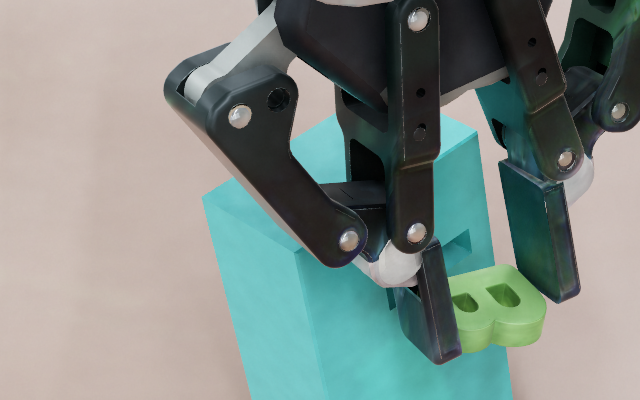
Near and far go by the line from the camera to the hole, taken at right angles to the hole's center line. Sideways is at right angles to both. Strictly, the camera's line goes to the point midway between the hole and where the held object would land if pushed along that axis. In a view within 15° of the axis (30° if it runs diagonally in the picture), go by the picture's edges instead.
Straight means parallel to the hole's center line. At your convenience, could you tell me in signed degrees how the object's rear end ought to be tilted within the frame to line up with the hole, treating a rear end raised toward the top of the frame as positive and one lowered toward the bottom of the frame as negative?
+14.5°
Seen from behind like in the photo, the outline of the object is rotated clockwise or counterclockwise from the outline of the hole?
clockwise
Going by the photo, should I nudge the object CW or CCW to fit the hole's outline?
Nudge it 12.8° CCW.
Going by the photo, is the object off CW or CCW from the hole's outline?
It's off 12.8° CW.
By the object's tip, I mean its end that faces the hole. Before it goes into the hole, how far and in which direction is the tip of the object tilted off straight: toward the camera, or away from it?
4.6° away from the camera
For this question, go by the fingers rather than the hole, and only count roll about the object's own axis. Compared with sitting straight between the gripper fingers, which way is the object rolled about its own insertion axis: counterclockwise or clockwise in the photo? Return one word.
clockwise
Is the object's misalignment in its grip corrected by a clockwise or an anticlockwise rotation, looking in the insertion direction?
Anticlockwise
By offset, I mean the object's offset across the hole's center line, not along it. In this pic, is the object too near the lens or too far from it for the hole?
Too near
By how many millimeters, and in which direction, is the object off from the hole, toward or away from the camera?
1.8 mm toward the camera
